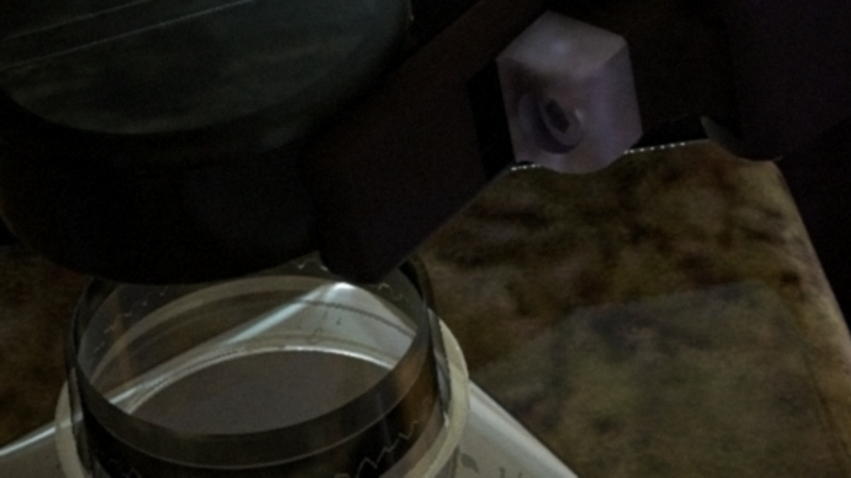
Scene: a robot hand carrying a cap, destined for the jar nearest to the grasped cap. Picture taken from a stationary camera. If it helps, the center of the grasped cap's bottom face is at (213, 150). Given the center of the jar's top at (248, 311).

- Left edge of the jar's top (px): (60, 343)
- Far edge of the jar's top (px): (229, 197)
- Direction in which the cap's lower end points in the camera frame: [0.10, 0.80, 0.59]
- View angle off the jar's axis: 49 deg
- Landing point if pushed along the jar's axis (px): (238, 302)
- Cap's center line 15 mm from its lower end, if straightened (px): (197, 53)

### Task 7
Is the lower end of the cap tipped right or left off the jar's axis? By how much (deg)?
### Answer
Right, 3 deg

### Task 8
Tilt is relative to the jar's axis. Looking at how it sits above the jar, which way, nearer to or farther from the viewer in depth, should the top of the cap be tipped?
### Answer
Toward the viewer

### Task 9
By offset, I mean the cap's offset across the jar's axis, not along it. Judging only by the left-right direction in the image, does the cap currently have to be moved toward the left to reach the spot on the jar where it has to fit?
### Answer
No

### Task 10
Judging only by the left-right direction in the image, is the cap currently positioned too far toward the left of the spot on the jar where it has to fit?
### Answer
Yes

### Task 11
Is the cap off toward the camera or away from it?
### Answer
away

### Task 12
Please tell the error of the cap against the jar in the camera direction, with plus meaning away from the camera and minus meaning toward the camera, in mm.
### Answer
+2.3 mm
